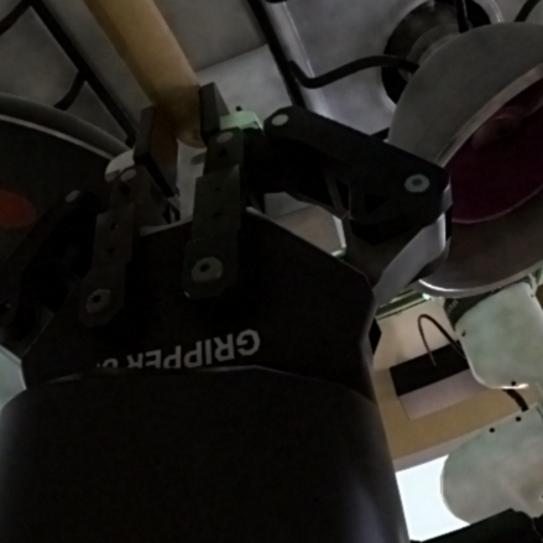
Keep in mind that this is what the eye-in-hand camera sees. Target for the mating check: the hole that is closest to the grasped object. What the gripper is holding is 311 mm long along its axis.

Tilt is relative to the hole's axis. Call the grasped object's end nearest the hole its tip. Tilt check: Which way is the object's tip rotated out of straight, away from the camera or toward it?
The tip is rotated 10° away from the camera.
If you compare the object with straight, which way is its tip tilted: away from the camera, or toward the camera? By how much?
Away from the camera, 10 degrees
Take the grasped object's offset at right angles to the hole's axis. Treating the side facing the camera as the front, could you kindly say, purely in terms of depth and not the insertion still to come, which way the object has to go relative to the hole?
Toward the back
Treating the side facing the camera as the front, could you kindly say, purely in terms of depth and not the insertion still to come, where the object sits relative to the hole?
In front of it
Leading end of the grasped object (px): x=205, y=143
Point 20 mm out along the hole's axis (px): x=194, y=121
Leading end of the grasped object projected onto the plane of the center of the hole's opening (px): x=212, y=156
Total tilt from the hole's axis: 11 degrees
